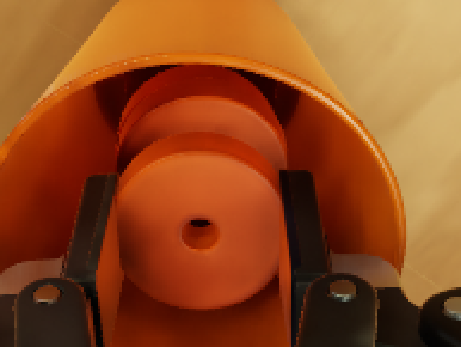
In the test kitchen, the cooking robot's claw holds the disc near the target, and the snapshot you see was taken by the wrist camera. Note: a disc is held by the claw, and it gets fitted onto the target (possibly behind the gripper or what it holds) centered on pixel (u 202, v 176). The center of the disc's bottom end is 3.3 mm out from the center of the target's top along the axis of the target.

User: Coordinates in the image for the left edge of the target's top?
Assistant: [113, 174]
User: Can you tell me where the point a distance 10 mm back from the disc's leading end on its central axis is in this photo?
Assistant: [200, 235]
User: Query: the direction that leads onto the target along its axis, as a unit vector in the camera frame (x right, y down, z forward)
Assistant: [0.03, -0.54, 0.84]
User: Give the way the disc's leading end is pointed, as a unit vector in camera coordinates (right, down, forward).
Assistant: [0.03, -0.48, 0.88]
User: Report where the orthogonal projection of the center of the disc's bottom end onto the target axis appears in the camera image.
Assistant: [202, 183]
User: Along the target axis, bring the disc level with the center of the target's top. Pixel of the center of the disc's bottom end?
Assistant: [200, 203]
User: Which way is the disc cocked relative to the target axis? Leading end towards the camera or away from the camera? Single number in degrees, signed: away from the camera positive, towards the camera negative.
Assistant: 4
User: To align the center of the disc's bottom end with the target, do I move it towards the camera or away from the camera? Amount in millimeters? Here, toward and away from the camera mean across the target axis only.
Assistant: 6.7 mm towards
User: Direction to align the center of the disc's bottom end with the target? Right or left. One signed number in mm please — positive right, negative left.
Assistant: 0.2
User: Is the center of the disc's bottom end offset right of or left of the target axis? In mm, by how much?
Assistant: 0.2 mm left
